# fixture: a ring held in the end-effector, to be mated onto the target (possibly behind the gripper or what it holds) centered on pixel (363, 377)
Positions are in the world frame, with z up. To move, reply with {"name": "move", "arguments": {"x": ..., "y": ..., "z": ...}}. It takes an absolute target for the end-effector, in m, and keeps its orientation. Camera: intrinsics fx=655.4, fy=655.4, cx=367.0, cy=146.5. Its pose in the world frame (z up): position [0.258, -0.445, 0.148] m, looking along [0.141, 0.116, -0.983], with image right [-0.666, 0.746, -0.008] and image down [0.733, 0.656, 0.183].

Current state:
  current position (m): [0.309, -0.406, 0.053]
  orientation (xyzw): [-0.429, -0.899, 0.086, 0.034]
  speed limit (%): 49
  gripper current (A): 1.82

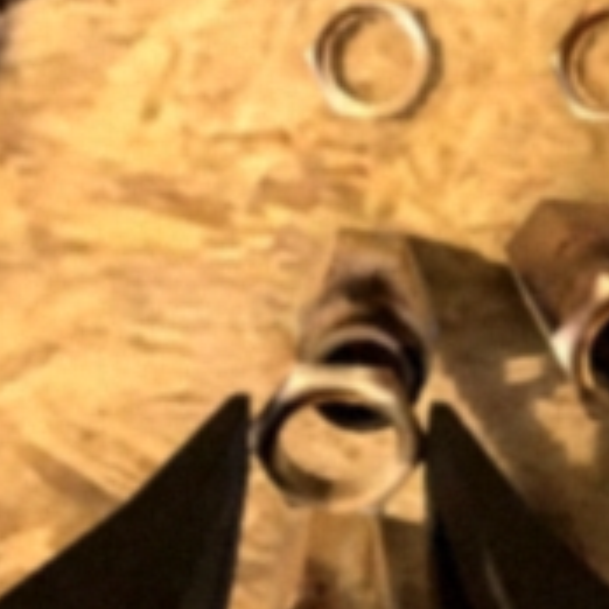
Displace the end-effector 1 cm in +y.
{"name": "move", "arguments": {"x": 0.309, "y": -0.396, "z": 0.053}}
